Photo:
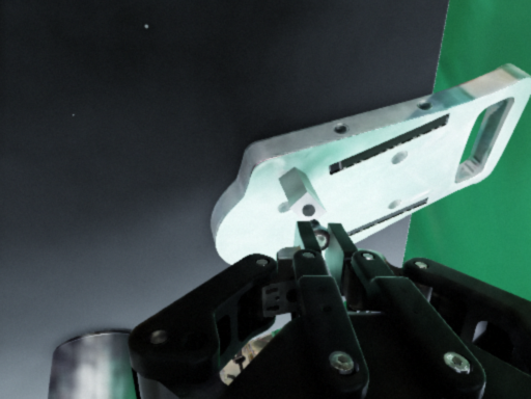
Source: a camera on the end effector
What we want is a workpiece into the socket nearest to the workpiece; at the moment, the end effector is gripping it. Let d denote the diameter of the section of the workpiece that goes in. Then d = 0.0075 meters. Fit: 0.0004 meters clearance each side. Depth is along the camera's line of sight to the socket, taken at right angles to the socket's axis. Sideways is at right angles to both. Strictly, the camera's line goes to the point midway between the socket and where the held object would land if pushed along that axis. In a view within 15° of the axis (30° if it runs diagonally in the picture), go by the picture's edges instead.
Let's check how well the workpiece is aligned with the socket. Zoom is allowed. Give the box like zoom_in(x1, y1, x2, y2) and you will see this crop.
zoom_in(260, 150, 370, 260)
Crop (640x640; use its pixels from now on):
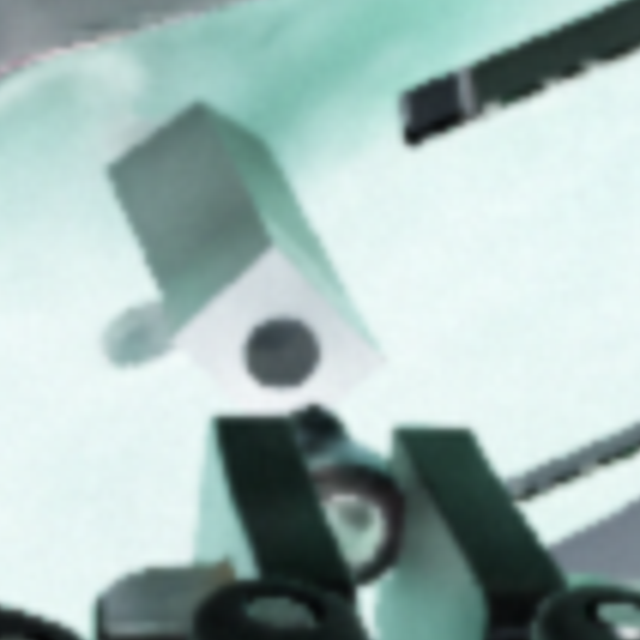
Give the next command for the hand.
Move the workpiece 4.7 mm to the near side. Then push it straight in.
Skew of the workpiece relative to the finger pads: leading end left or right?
Right
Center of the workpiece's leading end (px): (311, 440)
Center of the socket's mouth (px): (281, 353)
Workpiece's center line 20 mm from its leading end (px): (340, 514)
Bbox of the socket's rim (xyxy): [242, 316, 320, 390]
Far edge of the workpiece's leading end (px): (324, 473)
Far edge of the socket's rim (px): (295, 387)
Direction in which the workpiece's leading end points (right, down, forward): [0.02, -0.25, 0.97]
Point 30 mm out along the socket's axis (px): (321, 451)
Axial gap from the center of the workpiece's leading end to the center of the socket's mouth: 14.7 mm
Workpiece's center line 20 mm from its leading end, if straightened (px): (341, 517)
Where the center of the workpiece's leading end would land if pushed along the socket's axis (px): (292, 393)
